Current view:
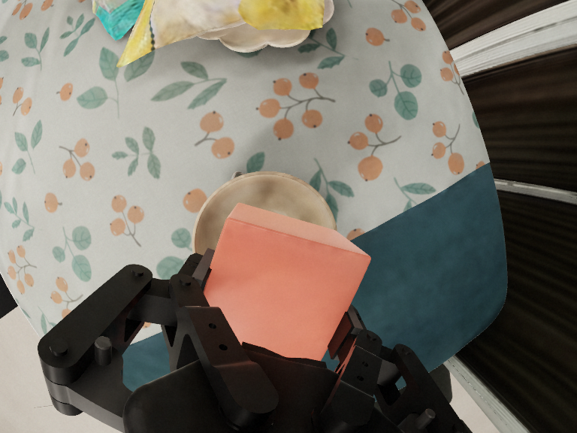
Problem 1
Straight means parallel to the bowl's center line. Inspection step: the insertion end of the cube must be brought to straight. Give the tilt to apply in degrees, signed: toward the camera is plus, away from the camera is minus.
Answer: 2°

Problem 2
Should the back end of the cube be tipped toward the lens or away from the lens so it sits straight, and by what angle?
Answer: Away from the lens, 2°

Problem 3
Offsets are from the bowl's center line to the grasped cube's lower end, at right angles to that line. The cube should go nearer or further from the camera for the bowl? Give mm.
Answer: Nearer, 6.0 mm.

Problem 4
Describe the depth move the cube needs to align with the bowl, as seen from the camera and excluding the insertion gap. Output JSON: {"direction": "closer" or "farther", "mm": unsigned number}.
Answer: {"direction": "closer", "mm": 6.0}

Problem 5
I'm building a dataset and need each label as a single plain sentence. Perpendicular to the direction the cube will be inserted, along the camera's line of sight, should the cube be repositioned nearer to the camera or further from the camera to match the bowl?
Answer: It should be repositioned nearer to the camera.
